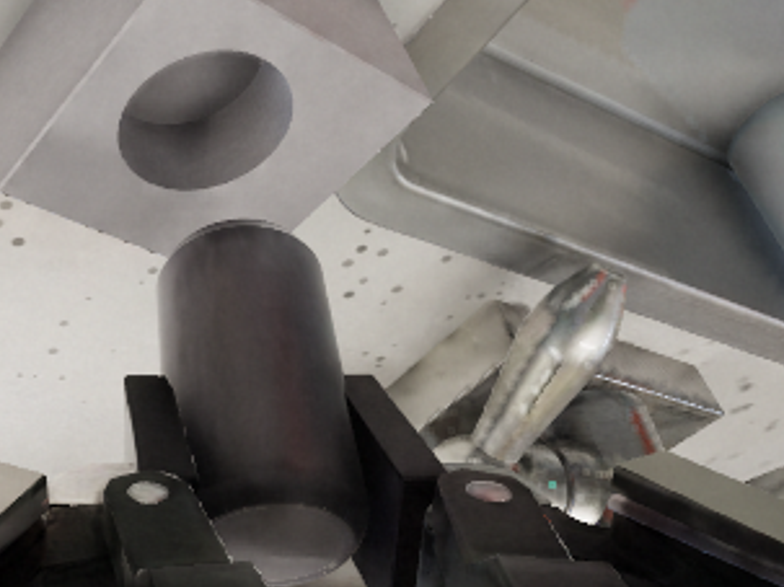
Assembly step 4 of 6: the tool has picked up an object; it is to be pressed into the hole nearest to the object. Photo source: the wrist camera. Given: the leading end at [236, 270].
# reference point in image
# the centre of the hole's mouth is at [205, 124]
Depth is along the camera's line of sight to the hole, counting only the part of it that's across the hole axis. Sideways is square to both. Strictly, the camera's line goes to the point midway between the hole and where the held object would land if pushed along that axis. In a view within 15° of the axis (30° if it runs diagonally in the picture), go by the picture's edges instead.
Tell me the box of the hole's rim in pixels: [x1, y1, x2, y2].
[117, 50, 293, 190]
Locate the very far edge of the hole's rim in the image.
[223, 184]
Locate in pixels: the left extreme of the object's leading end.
[165, 287]
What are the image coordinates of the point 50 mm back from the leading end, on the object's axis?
[268, 521]
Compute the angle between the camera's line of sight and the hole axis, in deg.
43°
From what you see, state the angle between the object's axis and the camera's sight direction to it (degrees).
45°
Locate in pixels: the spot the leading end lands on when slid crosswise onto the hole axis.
[233, 209]
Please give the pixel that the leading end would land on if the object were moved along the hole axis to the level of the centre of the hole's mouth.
[210, 187]
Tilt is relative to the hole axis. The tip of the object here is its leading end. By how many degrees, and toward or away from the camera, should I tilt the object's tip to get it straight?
6 degrees, toward the camera.
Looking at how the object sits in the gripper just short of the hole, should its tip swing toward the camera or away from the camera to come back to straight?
Its tip should swing 6° toward the camera.
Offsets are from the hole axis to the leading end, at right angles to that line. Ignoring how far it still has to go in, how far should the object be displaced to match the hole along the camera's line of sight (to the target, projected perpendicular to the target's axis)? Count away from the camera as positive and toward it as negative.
-15 mm
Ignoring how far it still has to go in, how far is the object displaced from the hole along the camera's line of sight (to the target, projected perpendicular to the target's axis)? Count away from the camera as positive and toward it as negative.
+15 mm
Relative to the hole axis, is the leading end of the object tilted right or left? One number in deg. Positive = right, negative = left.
7
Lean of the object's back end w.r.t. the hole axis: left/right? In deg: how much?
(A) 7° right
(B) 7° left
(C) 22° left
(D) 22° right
B
